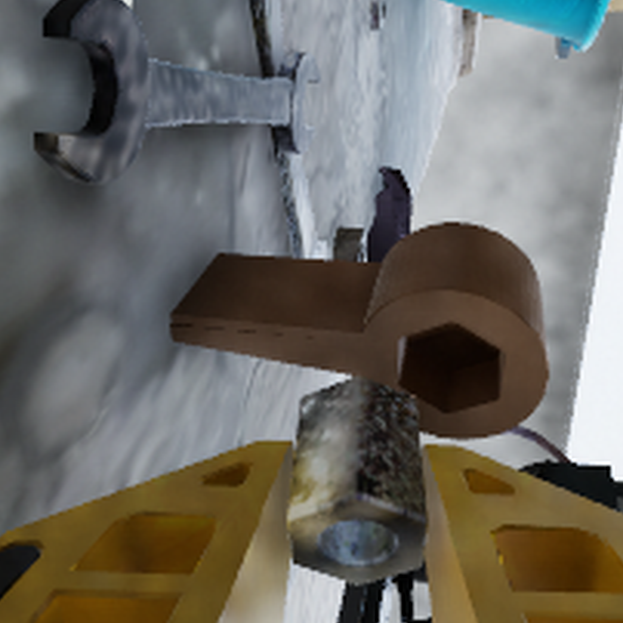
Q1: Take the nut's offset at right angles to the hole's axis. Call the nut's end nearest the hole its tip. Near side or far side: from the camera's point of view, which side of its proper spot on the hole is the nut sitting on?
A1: Near side
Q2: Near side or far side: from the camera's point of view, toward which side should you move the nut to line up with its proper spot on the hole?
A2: Far side
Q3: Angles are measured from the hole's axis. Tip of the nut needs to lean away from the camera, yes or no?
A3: Yes
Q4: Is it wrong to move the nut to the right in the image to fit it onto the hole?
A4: No
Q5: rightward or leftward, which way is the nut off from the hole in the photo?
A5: leftward
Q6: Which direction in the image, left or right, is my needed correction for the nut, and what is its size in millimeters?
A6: Right, 13.1 mm
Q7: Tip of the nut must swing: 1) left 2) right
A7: 2
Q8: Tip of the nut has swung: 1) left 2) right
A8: 1
